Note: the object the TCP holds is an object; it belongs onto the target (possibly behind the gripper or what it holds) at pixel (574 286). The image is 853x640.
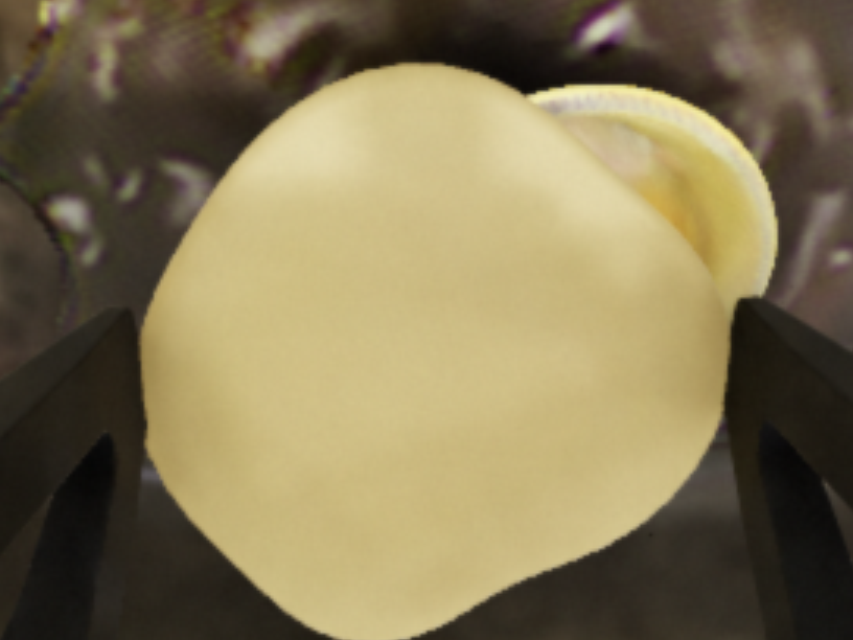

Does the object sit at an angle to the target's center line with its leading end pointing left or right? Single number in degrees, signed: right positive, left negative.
1
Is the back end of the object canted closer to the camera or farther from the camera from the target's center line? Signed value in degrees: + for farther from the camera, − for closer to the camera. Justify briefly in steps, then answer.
Leading end at [437, 353]
10 mm back along its center line: [438, 401]
If it were straight, that would be at [443, 414]
The difference has a component of 12.7 px closer to the camera
At about 6.43 px/mm, that's 12.7 / 6.43 = 2.0 mm
Its back end leans asin(2.0 / 10) = 12° that way, so its leading end points farther from the camera
So: -12
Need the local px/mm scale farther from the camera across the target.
6.1
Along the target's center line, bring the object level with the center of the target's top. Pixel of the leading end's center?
[431, 297]
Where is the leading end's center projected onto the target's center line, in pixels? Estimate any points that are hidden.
[590, 341]
